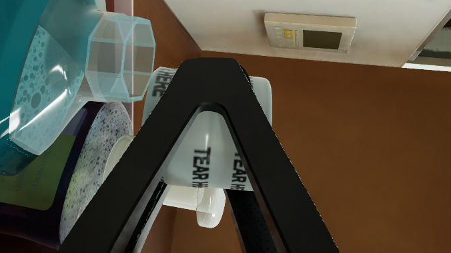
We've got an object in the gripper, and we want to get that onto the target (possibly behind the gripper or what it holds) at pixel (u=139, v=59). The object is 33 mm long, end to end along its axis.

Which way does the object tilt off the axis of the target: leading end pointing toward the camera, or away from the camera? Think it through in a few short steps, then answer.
If it were straight, the object would be seen about 70° from end-on
It's seen about 81° from end-on
Its tail end leans 81 - 70 = 11° away from the camera, so its leading end points toward the camera
Answer: toward
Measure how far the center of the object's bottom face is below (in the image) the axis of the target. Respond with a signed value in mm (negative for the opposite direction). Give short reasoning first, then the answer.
Leading end at (150, 121), target at (139, 59)
Gap along the axis ≈ 6.3 mm
Pushed straight on, it lands at (130, 119)
Its miss has a component of 59.9 px down in the image
Scale that way ≈ 3.45 px/mm
Offset = 59.9 / 3.45 = 17.4 mm
Answer: 17.4
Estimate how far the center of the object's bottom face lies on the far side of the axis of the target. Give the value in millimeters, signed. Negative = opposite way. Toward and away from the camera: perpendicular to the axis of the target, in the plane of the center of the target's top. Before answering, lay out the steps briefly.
Leading end at (150, 121), target at (139, 59)
Gap along the axis ≈ 6.3 mm
Pushed straight on, it lands at (130, 119)
Its miss has a component of 1.6 px toward the camera
Scale that way ≈ 1.3 px/mm
Offset = 1.6 / 1.3 = 1.2 mm
Answer: -1.2
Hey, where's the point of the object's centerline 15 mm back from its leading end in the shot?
(203, 127)
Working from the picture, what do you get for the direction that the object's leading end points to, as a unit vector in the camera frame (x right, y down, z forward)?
[-0.99, -0.09, 0.06]
